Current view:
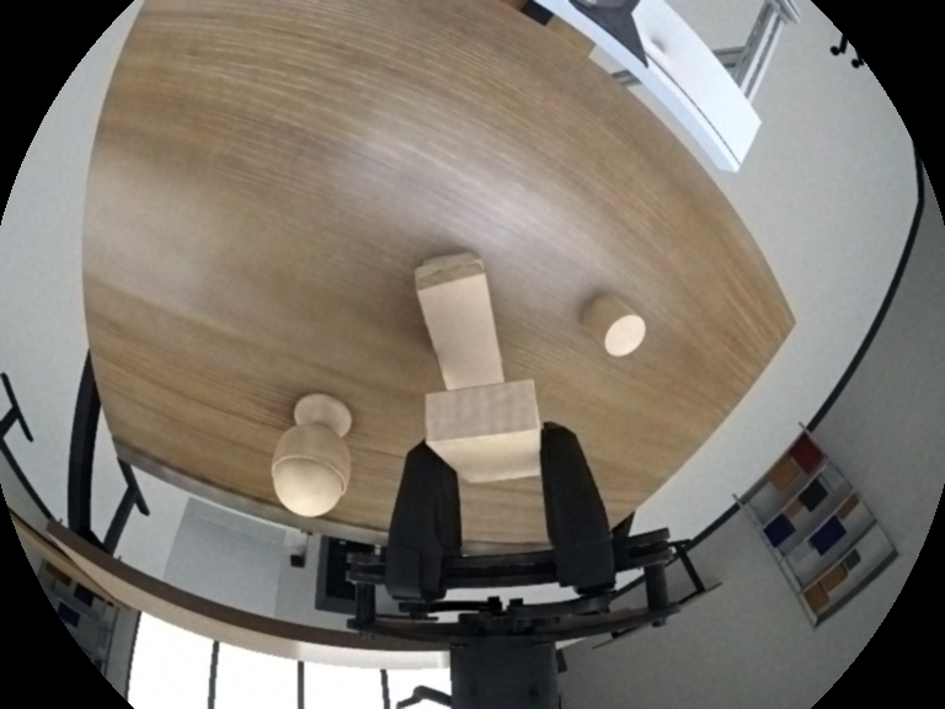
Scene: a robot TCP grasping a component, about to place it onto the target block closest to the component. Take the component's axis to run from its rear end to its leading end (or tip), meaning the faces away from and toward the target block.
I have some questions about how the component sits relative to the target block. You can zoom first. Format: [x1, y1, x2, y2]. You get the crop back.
[260, 170, 680, 590]
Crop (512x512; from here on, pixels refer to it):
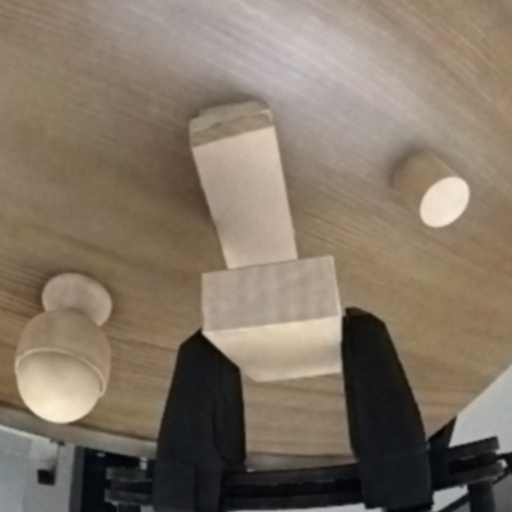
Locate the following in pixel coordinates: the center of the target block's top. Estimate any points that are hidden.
(249, 209)
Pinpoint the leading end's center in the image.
(283, 309)
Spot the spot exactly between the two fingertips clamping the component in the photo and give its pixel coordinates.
(285, 329)
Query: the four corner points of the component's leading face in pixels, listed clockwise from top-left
(200, 271), (332, 253), (336, 331), (252, 342)
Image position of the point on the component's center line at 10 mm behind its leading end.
(286, 342)
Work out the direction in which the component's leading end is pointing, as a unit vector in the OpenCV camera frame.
[-0.06, -0.84, 0.53]
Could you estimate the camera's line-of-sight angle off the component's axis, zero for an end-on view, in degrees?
70
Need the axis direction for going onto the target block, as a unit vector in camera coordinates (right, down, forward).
[-0.16, -0.53, 0.83]
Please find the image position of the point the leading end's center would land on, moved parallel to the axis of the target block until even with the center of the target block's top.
(256, 219)
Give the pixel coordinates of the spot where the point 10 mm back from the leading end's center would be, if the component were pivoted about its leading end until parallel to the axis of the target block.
(290, 334)
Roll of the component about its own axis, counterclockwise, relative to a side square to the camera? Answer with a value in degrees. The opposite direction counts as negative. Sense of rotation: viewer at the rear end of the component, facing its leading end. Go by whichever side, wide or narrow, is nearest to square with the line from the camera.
6
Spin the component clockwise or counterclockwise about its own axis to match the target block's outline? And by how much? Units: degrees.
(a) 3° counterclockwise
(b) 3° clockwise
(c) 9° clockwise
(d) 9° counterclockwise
b
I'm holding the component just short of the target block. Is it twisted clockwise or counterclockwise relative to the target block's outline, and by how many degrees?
Counterclockwise, 3 degrees.
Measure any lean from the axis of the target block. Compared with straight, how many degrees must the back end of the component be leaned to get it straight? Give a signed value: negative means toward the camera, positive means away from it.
-23°
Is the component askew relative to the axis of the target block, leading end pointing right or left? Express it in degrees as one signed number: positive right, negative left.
11
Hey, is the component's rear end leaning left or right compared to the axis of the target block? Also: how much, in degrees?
11° left
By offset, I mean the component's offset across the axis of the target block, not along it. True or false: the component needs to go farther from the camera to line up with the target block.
False
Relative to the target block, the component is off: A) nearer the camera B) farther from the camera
B
